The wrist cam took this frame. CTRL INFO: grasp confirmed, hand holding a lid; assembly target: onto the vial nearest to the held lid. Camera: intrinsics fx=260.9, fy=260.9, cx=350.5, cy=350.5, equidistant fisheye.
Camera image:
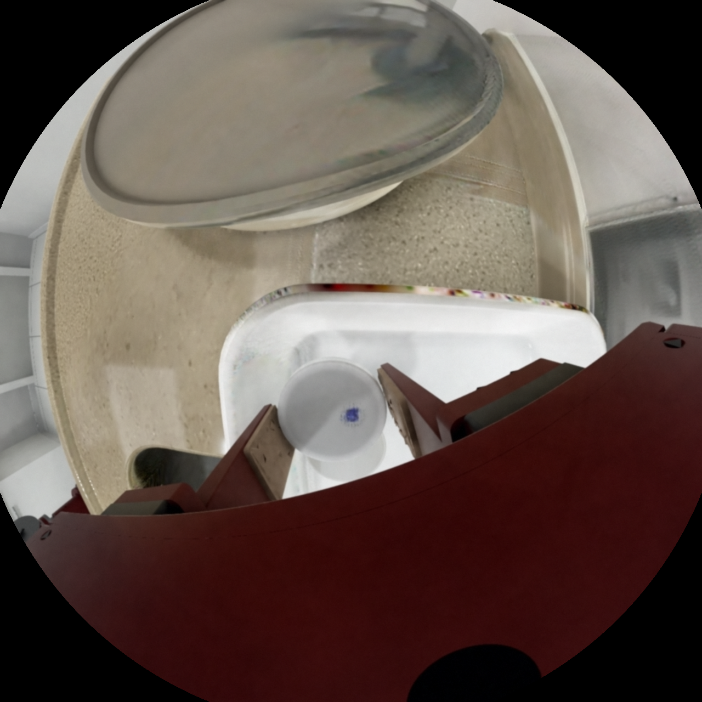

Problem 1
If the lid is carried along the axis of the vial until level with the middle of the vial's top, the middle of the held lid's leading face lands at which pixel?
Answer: x=332, y=401
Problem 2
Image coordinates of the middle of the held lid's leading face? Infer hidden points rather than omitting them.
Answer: x=332, y=407
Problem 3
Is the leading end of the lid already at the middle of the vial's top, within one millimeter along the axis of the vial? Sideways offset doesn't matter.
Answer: No
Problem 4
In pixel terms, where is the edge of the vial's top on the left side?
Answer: x=304, y=449
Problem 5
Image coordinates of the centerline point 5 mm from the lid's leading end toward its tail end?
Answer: x=332, y=412
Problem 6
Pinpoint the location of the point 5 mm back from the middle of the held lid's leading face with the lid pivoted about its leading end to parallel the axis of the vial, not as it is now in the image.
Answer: x=332, y=412
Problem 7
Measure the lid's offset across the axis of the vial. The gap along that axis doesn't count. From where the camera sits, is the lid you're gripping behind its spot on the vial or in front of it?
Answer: In front
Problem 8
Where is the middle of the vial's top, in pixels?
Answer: x=345, y=450
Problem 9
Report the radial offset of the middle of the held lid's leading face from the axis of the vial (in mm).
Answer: 26
